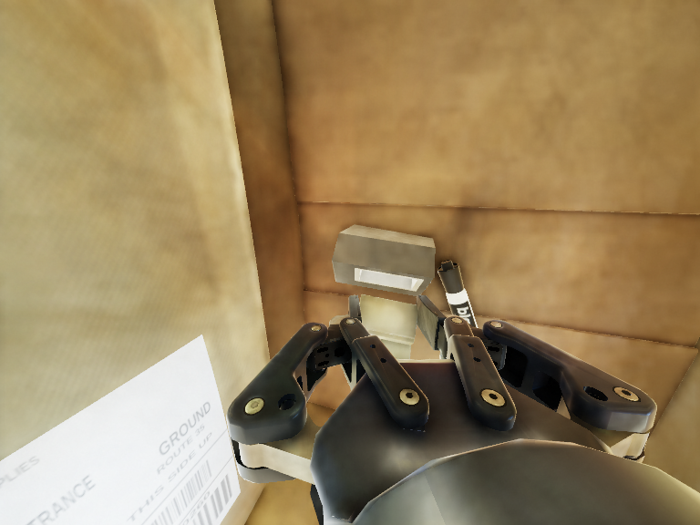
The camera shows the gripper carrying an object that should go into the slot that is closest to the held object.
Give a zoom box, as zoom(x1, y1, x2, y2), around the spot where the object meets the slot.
zoom(330, 240, 440, 350)
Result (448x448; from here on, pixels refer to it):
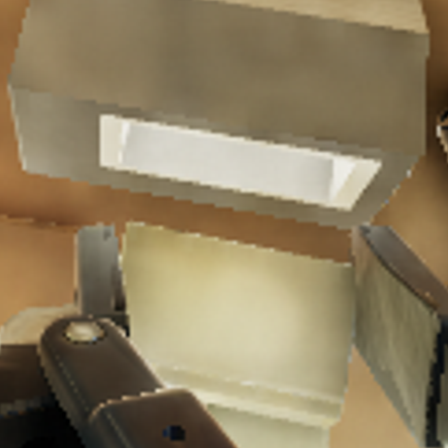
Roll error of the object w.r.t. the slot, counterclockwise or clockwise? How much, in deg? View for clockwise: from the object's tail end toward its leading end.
0°
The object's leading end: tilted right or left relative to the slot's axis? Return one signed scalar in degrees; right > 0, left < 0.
1
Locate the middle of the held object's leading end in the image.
(236, 257)
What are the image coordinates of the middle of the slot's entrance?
(230, 164)
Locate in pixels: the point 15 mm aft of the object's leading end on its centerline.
(225, 335)
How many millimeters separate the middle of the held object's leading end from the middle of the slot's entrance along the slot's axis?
18.2 mm
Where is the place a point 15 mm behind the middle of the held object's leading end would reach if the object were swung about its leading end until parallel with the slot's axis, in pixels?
(226, 335)
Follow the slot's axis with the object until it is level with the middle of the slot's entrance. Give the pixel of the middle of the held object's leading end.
(247, 170)
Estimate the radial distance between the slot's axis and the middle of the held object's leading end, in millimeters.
4.0
